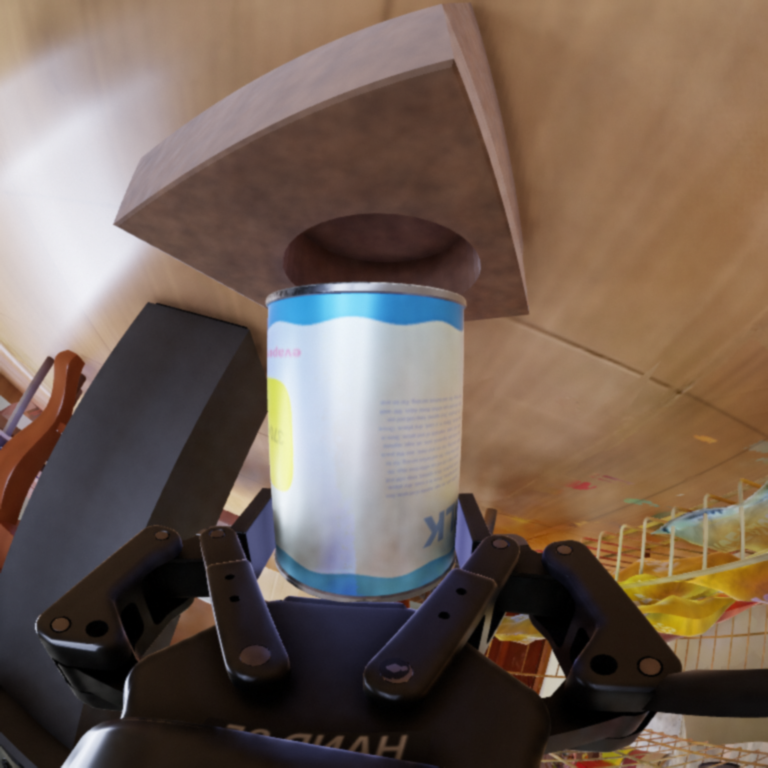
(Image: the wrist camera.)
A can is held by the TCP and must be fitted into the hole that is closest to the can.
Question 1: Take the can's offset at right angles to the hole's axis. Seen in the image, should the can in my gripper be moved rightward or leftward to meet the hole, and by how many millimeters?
Rightward, 5.4 mm
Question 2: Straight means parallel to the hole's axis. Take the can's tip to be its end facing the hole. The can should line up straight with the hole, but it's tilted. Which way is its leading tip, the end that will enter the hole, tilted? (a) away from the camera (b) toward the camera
b
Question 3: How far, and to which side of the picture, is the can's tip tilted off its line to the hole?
2° to the left
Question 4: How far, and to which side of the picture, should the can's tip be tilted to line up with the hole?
2° to the right
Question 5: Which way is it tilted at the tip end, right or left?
left
